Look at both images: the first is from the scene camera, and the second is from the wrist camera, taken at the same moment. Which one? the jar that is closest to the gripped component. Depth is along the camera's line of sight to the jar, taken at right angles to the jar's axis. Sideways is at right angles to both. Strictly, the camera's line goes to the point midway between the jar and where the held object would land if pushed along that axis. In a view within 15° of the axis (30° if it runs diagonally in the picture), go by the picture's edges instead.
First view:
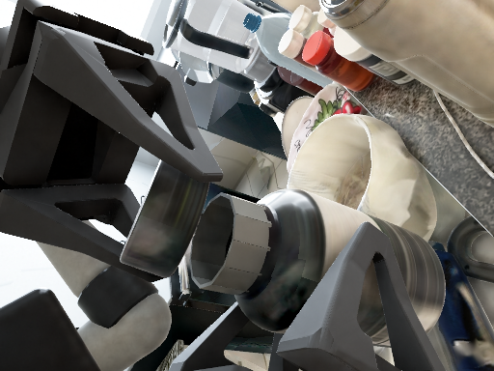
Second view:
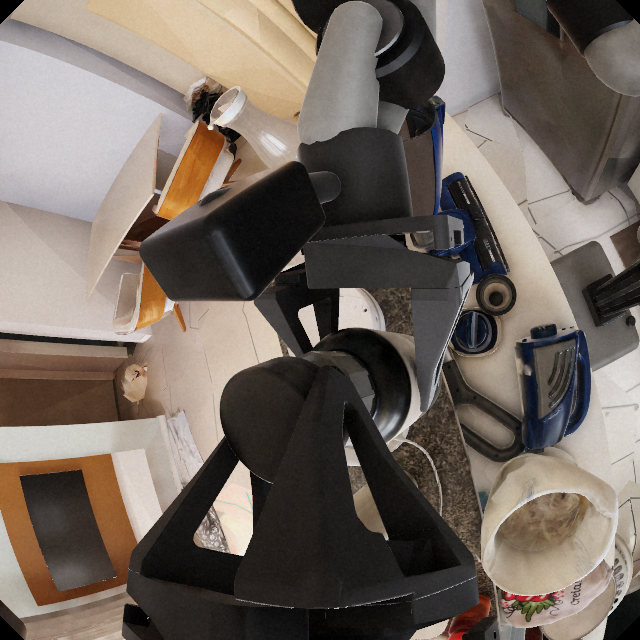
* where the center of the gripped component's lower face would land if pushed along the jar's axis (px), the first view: [211, 230]
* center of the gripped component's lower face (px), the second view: [296, 412]

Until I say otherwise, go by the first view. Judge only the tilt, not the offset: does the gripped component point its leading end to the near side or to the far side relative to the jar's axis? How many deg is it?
12° to the near side

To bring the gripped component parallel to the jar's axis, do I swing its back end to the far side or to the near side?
near side
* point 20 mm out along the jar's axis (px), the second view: [282, 406]

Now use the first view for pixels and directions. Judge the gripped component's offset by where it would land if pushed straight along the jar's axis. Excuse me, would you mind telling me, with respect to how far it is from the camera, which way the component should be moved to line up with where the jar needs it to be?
Nearer the camera

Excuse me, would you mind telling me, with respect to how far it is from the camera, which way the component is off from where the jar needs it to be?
Too far from the camera
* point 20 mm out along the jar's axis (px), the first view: [165, 228]
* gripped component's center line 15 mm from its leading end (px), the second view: [275, 426]
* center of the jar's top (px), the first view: [210, 239]

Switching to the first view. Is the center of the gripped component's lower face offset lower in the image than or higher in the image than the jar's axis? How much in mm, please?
4 mm higher

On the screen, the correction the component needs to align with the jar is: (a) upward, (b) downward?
(b) downward
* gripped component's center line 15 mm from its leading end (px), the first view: [154, 211]
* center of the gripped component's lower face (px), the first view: [188, 224]
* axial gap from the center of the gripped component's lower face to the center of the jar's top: 11 mm
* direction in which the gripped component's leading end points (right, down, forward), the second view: [0.44, -0.10, 0.89]
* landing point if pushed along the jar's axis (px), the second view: [312, 408]
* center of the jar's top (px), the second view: [313, 399]

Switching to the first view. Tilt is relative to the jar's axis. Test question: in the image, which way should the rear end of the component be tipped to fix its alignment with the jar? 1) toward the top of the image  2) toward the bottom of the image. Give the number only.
2

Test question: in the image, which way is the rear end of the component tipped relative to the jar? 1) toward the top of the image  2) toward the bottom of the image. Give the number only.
1
